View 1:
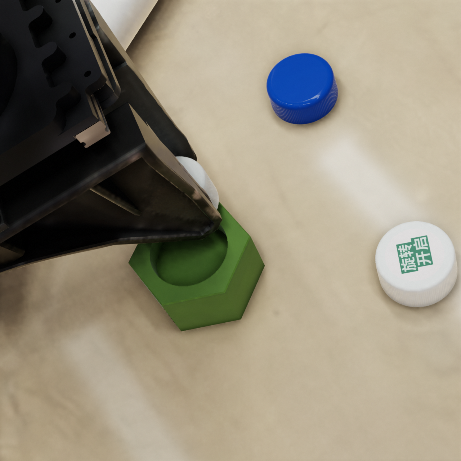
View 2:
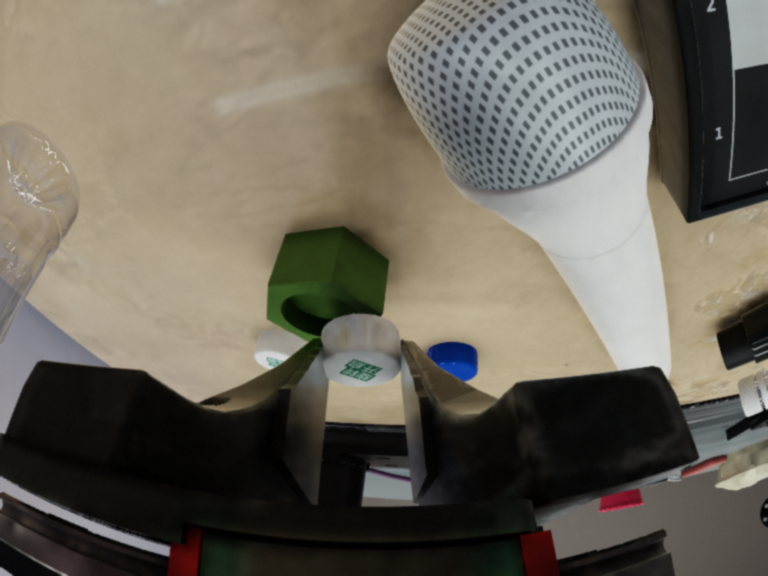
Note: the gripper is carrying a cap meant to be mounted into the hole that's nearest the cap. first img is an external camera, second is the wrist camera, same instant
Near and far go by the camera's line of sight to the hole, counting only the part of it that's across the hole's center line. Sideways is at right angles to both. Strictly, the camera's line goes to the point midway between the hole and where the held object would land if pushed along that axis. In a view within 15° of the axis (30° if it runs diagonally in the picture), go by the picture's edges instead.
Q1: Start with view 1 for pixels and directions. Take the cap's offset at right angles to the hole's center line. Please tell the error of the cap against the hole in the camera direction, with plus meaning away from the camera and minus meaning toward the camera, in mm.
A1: +15.2 mm

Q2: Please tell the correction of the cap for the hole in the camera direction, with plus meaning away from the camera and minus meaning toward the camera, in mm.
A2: -15.2 mm

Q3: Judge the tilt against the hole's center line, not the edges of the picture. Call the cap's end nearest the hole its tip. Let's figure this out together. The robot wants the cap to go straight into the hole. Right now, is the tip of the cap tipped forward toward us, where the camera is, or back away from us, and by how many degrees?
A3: Forward toward us, 8 degrees.

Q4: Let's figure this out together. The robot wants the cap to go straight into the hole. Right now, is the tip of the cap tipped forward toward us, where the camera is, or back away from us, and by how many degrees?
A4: Forward toward us, 8 degrees.

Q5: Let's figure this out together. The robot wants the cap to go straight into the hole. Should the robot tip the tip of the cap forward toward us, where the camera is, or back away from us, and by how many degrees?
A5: Back away from us, 8 degrees.

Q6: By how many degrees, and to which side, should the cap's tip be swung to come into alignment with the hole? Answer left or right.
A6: 3 degrees, left

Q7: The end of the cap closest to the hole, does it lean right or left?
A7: It leans right.
